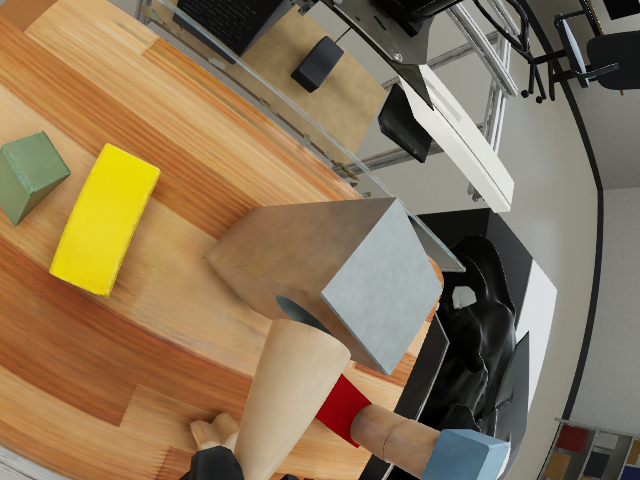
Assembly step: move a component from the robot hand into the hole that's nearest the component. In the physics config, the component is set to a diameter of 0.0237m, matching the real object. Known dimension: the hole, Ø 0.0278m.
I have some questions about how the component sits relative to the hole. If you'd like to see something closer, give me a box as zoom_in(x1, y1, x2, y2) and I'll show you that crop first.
zoom_in(130, 130, 480, 480)
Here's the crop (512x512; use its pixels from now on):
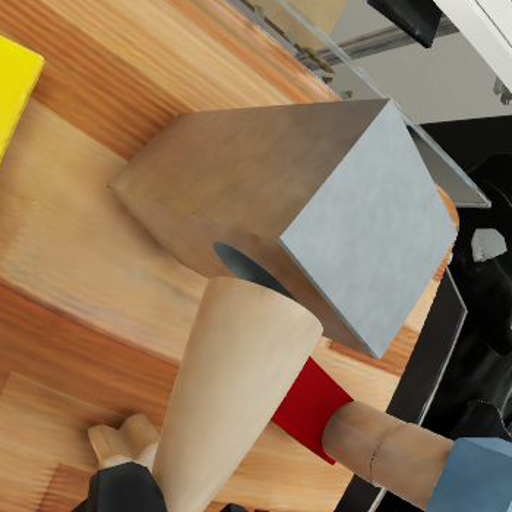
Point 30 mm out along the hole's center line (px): (176,375)
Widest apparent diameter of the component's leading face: 126 px
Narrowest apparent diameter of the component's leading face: 38 px
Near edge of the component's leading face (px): (277,291)
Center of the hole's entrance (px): (256,280)
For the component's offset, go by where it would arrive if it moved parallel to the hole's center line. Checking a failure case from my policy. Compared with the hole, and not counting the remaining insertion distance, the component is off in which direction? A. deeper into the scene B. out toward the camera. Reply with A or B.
B
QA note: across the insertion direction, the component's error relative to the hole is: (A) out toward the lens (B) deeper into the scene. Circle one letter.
A
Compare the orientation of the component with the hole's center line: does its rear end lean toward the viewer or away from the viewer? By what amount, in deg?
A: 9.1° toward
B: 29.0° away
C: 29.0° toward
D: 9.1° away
A
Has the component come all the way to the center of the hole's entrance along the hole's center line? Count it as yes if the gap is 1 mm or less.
No
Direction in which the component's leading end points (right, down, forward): [0.37, -0.73, 0.57]
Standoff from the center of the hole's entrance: 9 mm
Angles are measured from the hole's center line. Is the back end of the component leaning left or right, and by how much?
Right, 13.6°
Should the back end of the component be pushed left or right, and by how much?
Left, 13.6°
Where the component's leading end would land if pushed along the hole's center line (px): (291,275)
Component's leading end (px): (263,309)
